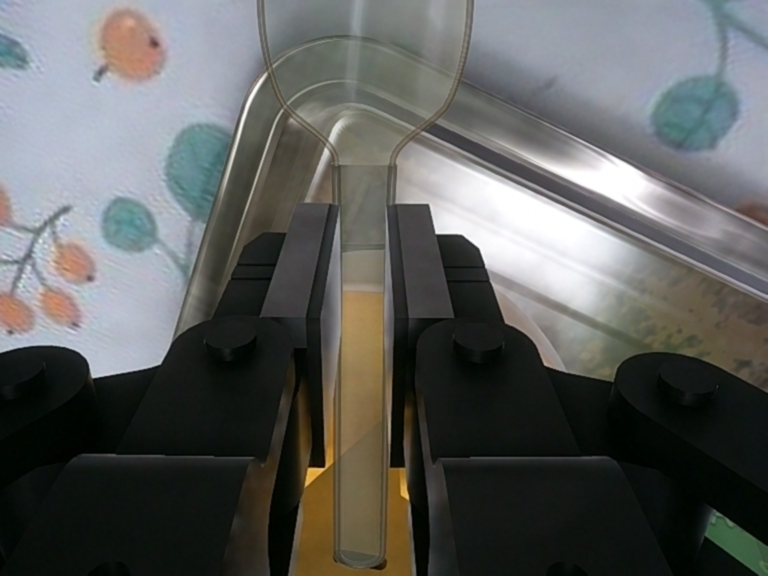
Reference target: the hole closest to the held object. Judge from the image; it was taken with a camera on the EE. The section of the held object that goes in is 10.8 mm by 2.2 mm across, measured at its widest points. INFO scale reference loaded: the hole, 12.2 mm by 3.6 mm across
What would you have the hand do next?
Tilt the held object's rear end 4° toward the camera, pivoting on its leading end. Twist it 12° clockwise, as seen from its rear end. Move the held object 6.9 mm away from the camera. Then push it straight in.
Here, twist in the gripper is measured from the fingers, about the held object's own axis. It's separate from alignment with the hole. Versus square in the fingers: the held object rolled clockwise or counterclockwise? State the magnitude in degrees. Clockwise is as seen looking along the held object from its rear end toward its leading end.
2° counterclockwise
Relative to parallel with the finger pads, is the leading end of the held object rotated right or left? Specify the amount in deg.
0°
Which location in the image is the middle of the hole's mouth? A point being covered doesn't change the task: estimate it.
x=359, y=559
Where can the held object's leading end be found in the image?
x=359, y=567
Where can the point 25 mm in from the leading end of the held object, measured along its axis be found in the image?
x=360, y=475
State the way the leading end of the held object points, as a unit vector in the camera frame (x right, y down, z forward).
[-0.02, 0.89, 0.45]
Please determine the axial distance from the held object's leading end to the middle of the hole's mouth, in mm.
6.5
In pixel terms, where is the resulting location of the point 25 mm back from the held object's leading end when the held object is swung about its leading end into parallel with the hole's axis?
x=361, y=482
